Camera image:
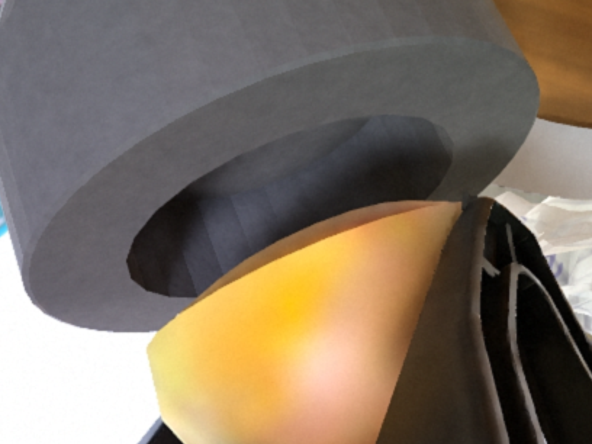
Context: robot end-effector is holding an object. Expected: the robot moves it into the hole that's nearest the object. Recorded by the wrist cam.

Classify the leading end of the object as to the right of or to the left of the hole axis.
Left
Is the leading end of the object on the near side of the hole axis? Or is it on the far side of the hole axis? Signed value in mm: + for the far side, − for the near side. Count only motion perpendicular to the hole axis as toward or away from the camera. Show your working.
Leading end at (309, 269), hole at (296, 219)
Gap along the axis ≈ 13.8 mm
Pushed straight in, it lands at (282, 202)
Its miss has a component of 20.6 px to the near side
Scale that way ≈ 2.08 px/mm
Offset = 20.6 / 2.08 = 9.9 mm
Final answer: -9.9
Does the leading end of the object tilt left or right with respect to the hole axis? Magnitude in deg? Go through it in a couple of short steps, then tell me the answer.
Leading end at (309, 269)
20 mm back along its center line: (357, 372)
If it were straight, that would be at (353, 373)
The difference has a component of 4.4 px right
At about 5.93 px/mm, that's 4.4 / 5.93 = 0.7 mm
Its back end leans asin(0.7 / 20) = 2° that way, so its leading end points left
Final answer: 2° left
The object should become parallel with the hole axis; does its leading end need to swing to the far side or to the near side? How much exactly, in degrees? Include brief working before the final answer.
Leading end at (309, 269)
20 mm back along its center line: (357, 372)
If it were straight, that would be at (353, 373)
The difference has a component of 1.3 px to the far side
At about 1.06 px/mm, that's 1.3 / 1.06 = 1.2 mm
Its back end leans asin(1.2 / 20) = 3° that way, so its leading end points to the near side
Final answer: 3° to the far side
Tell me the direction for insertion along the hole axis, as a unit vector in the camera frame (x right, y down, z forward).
[-0.37, -0.87, 0.32]
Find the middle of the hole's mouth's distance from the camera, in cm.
15.2 cm
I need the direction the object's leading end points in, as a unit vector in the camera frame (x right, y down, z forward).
[-0.41, -0.87, 0.26]
